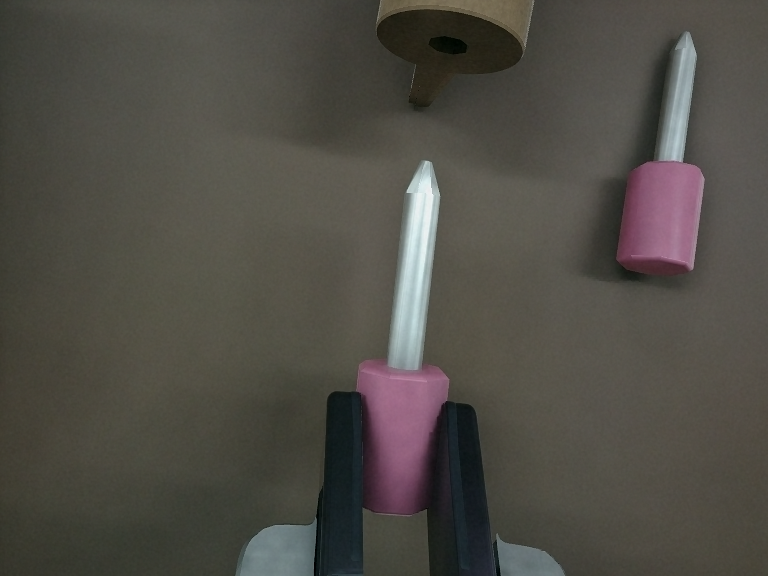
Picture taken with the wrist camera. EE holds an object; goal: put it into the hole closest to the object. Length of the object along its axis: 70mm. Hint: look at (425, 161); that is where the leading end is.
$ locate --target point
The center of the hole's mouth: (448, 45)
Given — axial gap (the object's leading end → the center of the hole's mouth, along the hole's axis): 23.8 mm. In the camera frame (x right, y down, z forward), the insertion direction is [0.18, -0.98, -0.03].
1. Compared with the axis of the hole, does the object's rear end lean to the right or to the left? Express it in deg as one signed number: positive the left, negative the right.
-4
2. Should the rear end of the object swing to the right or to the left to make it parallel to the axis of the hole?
Left
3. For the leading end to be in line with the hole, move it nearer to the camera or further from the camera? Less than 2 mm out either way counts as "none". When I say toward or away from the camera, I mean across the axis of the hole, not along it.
none
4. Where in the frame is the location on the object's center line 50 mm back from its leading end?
(399, 403)
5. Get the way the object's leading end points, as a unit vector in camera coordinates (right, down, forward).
[0.11, -0.99, -0.04]
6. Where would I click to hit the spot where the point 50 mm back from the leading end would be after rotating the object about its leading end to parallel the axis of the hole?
(381, 401)
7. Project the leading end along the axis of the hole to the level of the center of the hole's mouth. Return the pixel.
(447, 44)
